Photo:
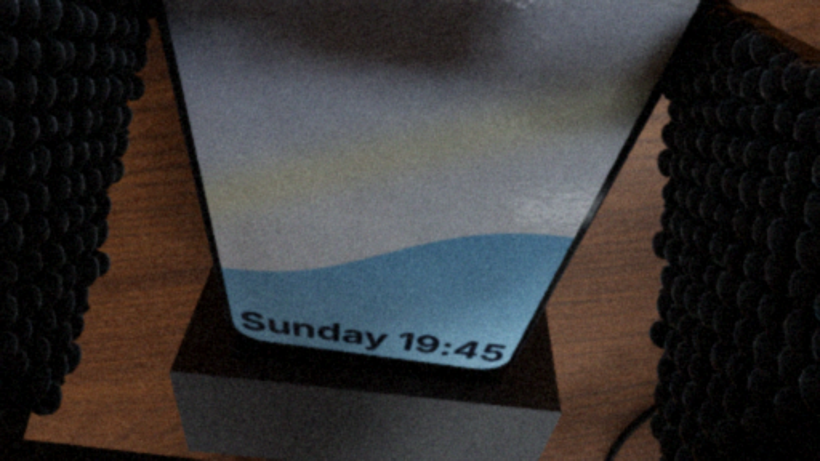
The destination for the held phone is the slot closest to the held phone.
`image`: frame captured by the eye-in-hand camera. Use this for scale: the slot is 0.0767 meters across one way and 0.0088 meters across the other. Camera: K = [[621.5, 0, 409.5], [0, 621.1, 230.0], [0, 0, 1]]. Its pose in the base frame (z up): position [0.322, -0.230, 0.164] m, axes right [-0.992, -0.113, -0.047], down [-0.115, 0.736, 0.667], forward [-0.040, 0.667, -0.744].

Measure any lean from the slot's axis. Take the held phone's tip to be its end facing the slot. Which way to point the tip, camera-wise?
Toward the camera.

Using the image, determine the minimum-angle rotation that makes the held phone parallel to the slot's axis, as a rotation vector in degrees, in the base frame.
[10, 0, 1]

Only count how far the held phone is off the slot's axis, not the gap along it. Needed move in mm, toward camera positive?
-2.3 mm

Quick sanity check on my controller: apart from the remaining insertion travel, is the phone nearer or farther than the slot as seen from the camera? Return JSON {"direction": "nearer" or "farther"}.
{"direction": "nearer"}

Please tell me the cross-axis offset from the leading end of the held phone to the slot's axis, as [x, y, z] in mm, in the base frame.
[0.6, 0.0, -2.3]

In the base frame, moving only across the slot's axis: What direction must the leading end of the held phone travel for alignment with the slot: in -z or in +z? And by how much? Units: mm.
-z, 2.3 mm

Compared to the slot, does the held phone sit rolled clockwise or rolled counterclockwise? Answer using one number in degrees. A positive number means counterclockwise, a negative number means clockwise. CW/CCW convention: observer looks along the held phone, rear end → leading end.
-1.0

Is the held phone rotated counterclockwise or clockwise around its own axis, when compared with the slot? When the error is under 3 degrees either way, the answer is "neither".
neither
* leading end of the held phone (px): [372, 345]
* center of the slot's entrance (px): [368, 359]
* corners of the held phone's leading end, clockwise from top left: [254, 316], [491, 347], [491, 374], [247, 342]
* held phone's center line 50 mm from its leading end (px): [387, 233]
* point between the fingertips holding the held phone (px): [422, 4]
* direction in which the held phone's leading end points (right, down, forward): [-0.11, 0.61, 0.78]
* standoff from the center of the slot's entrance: 9.7 mm
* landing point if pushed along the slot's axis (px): [369, 366]
